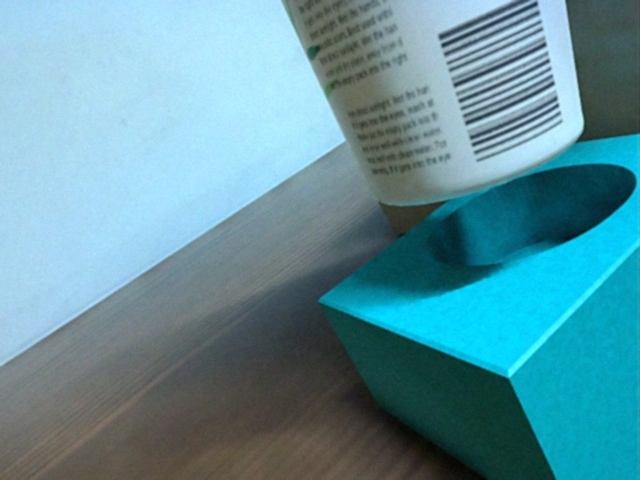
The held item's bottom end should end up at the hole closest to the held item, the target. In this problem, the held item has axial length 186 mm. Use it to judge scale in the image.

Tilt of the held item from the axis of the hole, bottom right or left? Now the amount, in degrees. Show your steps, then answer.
Bottom at (469, 161)
30 mm back along its center line: (429, 34)
If it were straight, that would be at (417, 40)
The difference has a component of 13.4 px right
At about 4.91 px/mm, that's 13.4 / 4.91 = 2.7 mm
Its upper end leans asin(2.7 / 30) = 5° that way, so its bottom points left
Final answer: Left, 5°
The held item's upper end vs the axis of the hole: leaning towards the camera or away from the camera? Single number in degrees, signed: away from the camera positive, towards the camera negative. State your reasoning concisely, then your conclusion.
If it were straight, the held item would be seen about 74° from end-on
It's seen about 74° from end-on
Its upper end leans 74 - 74 = 0°
Final answer: 0
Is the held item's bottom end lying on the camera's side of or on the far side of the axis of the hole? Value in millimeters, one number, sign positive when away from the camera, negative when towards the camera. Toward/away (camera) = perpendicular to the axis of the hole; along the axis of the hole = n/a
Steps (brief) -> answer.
Bottom at (469, 161), hole at (519, 211)
Gap along the axis ≈ 20.6 mm
Pushed straight in, it lands at (500, 234)
Its miss has a component of 14.9 px towards the camera
Scale that way ≈ 1.6 px/mm
Offset = 14.9 / 1.6 = 9.3 mm
Final answer: -9.3
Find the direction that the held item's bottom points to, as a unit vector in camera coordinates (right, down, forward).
[0.39, 0.87, 0.31]
